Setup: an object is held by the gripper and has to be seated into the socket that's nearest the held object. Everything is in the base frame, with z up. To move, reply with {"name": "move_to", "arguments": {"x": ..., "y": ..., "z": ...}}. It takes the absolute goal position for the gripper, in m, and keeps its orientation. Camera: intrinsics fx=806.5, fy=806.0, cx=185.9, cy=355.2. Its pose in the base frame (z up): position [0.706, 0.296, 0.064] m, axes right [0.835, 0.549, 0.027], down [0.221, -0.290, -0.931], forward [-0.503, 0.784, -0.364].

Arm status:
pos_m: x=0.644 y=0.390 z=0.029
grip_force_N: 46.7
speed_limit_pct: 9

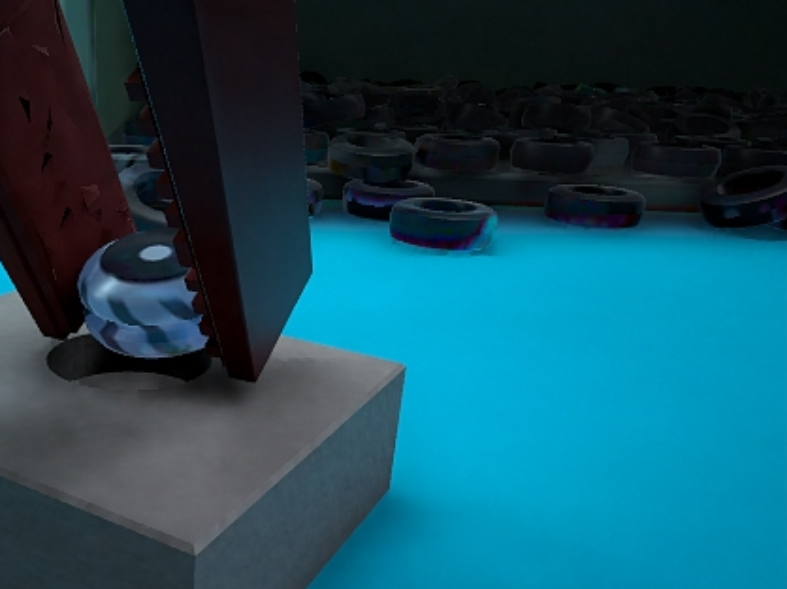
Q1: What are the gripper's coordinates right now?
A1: x=0.644 y=0.390 z=0.029
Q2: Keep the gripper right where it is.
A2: {"name": "move_to", "arguments": {"x": 0.644, "y": 0.390, "z": 0.029}}
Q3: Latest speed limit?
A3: 9%
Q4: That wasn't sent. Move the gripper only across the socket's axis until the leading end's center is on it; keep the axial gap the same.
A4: {"name": "move_to", "arguments": {"x": 0.641, "y": 0.386, "z": 0.029}}
